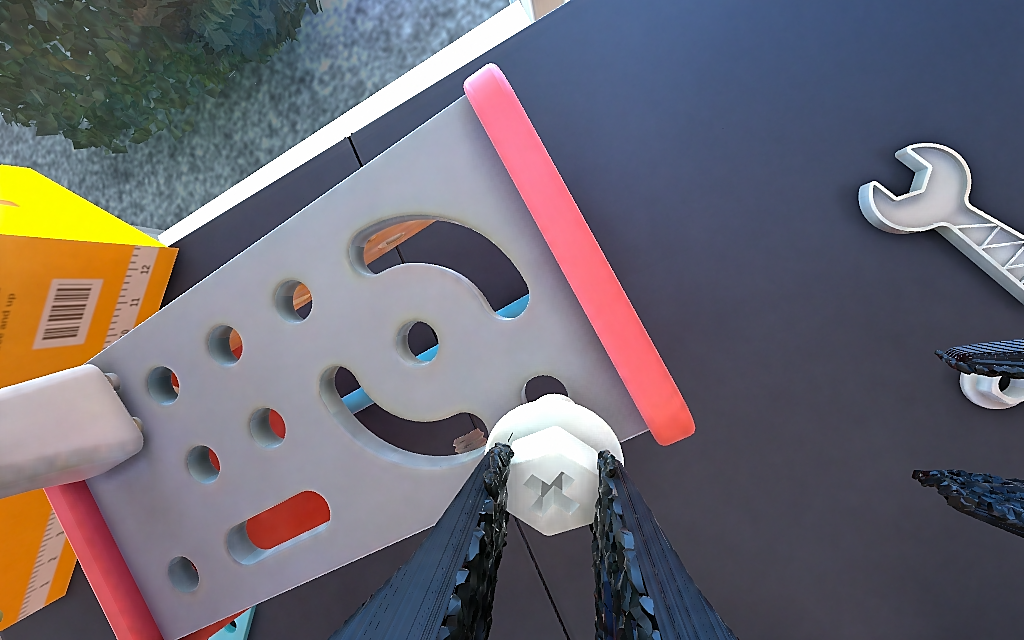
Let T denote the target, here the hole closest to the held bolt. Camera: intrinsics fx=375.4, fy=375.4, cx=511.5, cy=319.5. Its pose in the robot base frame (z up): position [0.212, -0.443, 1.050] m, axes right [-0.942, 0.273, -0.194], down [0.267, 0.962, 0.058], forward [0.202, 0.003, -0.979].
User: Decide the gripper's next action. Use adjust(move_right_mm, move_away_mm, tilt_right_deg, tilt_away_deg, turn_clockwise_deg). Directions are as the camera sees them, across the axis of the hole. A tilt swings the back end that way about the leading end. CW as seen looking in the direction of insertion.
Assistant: adjust(-4.6, -1.2, -7, -11, 0)
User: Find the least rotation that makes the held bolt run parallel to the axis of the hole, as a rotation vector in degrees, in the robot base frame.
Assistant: [13, 0, 0]
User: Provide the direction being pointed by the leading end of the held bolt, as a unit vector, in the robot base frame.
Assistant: [0.00, -0.23, -0.97]
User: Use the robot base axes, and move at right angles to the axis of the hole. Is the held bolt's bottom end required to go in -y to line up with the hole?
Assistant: Yes
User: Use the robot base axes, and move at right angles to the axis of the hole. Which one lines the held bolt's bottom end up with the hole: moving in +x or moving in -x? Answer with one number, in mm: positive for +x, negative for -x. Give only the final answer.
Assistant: 3.2
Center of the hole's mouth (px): [544, 399]
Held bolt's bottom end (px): [555, 411]
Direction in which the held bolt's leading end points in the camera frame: [0.13, -0.28, 0.95]
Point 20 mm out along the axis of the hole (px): [536, 418]
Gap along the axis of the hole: 4.6 mm
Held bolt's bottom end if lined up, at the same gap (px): [542, 403]
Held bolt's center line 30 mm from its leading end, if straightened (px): [545, 450]
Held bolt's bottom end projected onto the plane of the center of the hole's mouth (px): [556, 407]
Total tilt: 13.2°
